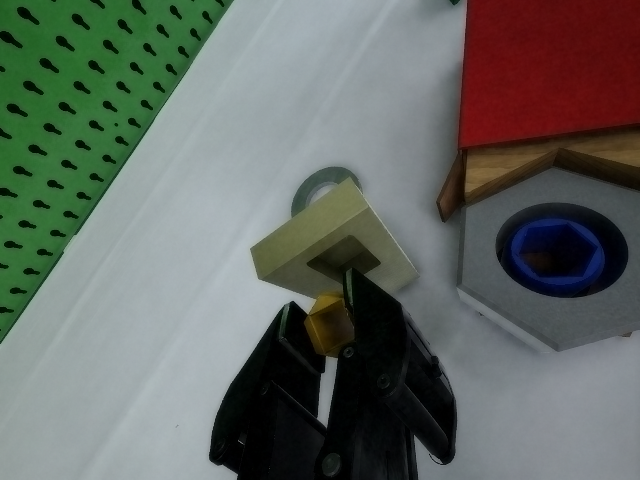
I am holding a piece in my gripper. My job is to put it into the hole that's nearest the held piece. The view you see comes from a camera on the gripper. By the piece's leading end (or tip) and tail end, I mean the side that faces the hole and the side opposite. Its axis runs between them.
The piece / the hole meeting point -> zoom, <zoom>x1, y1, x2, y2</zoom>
<zoom>210, 160, 410, 360</zoom>
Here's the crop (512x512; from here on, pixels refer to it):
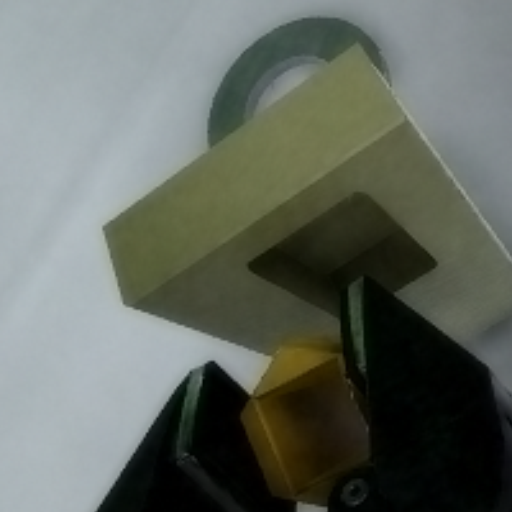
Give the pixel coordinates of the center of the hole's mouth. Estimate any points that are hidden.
(352, 265)
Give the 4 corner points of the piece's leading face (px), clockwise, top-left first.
(263, 349), (291, 334), (373, 326), (352, 337)
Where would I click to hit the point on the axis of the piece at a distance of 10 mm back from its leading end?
(348, 383)
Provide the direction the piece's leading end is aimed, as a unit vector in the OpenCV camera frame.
[-0.41, -0.86, 0.31]
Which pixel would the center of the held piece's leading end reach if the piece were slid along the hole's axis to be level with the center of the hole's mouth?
(301, 280)
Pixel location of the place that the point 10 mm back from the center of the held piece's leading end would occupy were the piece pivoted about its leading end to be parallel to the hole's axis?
(347, 381)
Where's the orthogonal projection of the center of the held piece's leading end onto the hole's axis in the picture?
(379, 319)
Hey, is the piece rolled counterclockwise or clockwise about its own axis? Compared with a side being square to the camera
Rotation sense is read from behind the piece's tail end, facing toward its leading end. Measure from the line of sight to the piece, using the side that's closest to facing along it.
counterclockwise
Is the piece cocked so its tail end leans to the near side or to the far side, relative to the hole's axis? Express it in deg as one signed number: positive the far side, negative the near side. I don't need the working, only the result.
15
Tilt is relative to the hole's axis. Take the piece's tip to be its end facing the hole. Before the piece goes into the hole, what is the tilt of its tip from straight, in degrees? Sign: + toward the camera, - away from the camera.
+15°
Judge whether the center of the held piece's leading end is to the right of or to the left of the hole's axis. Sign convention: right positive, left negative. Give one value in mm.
-11.0
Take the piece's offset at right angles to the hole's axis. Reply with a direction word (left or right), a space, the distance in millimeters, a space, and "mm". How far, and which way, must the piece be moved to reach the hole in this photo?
right 11.0 mm
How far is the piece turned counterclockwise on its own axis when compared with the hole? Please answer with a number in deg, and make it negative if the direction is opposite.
2
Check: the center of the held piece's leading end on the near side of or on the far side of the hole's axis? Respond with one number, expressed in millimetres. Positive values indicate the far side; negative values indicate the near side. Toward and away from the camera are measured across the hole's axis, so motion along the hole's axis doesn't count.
-4.0
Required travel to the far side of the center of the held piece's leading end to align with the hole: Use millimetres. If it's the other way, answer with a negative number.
4.0
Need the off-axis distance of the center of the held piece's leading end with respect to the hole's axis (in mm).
11.7
